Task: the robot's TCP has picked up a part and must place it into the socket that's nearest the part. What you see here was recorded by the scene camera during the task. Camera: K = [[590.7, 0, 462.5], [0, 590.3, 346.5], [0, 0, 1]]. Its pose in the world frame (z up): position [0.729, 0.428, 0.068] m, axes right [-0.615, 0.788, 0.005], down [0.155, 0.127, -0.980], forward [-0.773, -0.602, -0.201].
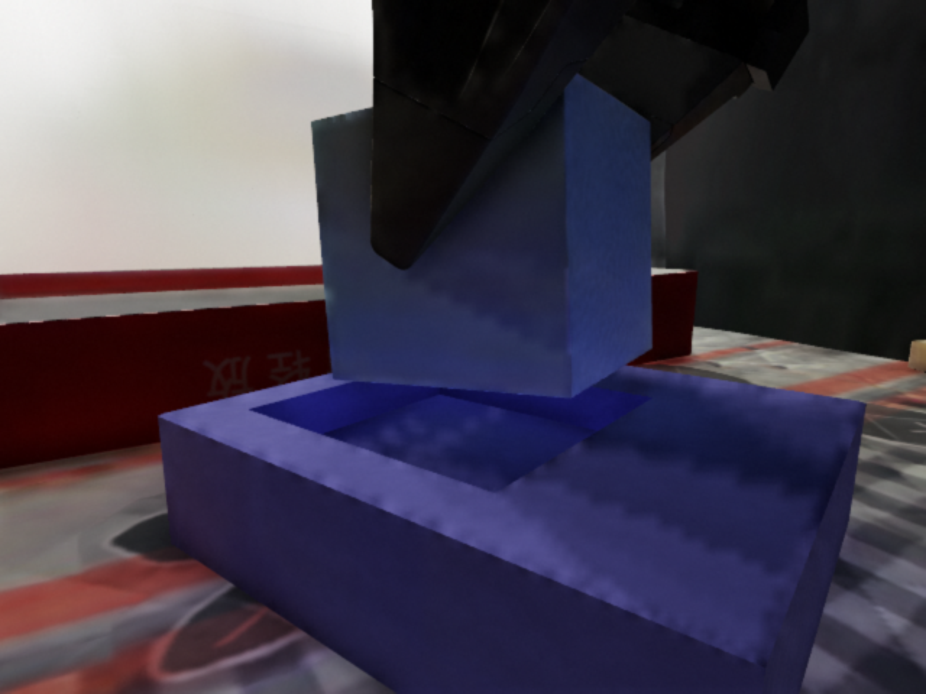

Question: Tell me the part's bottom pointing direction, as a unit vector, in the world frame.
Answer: [0.01, 0.08, -1.00]
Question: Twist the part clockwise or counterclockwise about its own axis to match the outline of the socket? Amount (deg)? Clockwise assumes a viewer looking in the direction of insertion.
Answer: Clockwise, 7°
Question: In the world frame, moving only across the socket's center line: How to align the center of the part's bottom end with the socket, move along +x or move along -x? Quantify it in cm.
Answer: +x, 2.30 cm
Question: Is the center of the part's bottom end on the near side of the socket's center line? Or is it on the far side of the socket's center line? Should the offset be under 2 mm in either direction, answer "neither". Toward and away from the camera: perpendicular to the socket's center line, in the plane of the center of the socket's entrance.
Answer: Far side
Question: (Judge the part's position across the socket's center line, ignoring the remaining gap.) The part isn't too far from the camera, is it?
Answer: Yes, it is.
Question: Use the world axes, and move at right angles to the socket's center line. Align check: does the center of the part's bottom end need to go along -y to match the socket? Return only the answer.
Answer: No
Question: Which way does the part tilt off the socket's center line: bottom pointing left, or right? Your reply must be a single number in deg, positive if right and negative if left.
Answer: 3
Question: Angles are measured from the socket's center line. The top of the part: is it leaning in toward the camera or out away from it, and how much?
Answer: Out away from the camera, 3 degrees
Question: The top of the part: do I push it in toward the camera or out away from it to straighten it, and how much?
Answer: In toward the camera, 3 degrees
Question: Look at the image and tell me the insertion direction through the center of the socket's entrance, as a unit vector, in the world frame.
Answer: [0.00, 0.00, -1.00]
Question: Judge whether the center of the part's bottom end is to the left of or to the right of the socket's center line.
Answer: Right
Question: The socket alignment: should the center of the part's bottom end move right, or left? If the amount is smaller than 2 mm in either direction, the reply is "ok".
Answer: Left
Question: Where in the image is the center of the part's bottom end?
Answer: [501, 364]
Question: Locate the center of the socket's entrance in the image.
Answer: [457, 403]
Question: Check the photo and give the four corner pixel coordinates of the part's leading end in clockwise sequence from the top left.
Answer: [331, 380], [461, 343], [652, 350], [571, 399]
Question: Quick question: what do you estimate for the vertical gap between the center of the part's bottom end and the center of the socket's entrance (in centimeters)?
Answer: 0.41 cm
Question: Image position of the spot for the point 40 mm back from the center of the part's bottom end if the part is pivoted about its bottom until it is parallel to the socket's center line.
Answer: [504, 202]
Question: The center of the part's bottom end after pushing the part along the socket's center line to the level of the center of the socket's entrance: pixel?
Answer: [501, 379]
